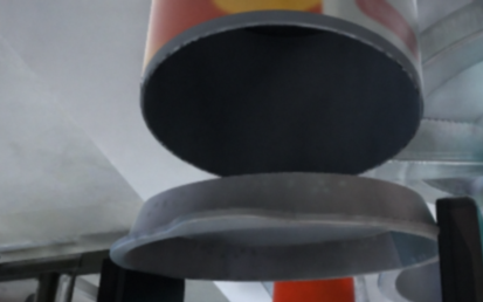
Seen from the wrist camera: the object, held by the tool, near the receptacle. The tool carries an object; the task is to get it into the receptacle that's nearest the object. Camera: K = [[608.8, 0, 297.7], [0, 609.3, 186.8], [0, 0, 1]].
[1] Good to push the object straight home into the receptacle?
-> Not yet. Swing the object's back end 3° to the left and 12° toward the viewer, pivoting on its leading end. Move the object 1 mm to the left and 3 mm away from the viewer. Then push it straight in.

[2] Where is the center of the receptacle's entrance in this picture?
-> [282, 120]

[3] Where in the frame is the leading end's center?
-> [283, 214]

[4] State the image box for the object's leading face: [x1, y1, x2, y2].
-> [137, 171, 427, 241]

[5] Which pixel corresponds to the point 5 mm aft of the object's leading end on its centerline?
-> [284, 238]

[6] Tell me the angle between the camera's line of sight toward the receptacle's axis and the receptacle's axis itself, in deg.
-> 56°

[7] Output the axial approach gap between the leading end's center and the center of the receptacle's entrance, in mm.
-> 24 mm

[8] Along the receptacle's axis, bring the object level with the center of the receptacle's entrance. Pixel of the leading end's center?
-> [286, 113]

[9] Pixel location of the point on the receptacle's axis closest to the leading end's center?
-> [279, 219]
